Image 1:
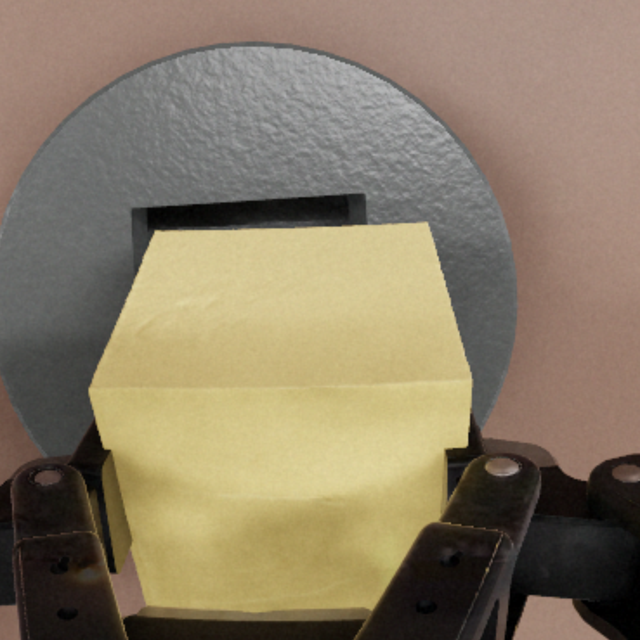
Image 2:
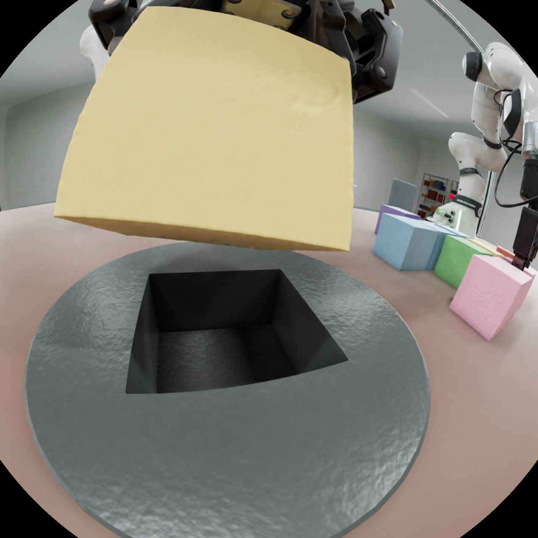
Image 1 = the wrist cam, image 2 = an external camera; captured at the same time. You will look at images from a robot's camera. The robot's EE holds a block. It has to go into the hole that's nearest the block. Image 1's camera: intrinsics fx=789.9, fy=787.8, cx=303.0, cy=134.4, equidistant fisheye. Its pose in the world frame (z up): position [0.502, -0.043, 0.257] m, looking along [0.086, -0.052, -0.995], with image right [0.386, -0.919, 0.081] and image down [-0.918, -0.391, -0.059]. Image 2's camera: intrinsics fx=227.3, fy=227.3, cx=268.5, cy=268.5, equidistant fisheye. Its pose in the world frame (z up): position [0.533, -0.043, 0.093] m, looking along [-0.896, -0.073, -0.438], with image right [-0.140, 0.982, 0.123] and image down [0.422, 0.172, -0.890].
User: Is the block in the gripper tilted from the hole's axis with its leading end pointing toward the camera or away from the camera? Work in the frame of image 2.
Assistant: toward
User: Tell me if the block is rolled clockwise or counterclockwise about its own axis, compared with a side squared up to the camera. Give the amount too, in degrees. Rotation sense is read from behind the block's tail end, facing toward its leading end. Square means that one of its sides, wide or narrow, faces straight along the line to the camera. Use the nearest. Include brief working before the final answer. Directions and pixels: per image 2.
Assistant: Across its leading end, its midline runs from [102, 229] to [292, 250]
Square to the camera, that would run from [104, 230] to [294, 250]
So it's rolled about 3° counterclockwise
So: counterclockwise, 3 deg
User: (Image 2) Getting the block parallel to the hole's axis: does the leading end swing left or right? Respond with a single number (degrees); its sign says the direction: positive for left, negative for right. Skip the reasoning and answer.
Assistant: -5
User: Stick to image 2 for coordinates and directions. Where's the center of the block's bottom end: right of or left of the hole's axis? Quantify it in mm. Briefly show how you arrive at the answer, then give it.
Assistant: Leading end at [199, 239], hole at [227, 312]
Gap along the axis ≈ 26.6 mm
Pushed straight in, it lands at [201, 310]
Its miss has a component of 26.5 px left
Scale that way ≈ 2.79 px/mm
Offset = 26.5 / 2.79 = 9.5 mm
So: left, 9.5 mm
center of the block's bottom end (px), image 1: [296, 337]
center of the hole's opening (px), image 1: [255, 314]
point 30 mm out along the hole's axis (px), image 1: [257, 335]
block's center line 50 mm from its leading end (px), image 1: [288, 483]
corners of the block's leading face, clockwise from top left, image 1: [153, 230], [428, 221], [423, 426], [185, 431]
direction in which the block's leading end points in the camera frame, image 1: [0.03, -0.33, 0.94]
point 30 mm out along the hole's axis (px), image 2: [231, 230]
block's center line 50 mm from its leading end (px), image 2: [225, 101]
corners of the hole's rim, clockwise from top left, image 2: [149, 273], [280, 269], [350, 360], [124, 393]
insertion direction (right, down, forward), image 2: [-0.12, 0.89, 0.44]
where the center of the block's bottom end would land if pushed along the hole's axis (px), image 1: [289, 318]
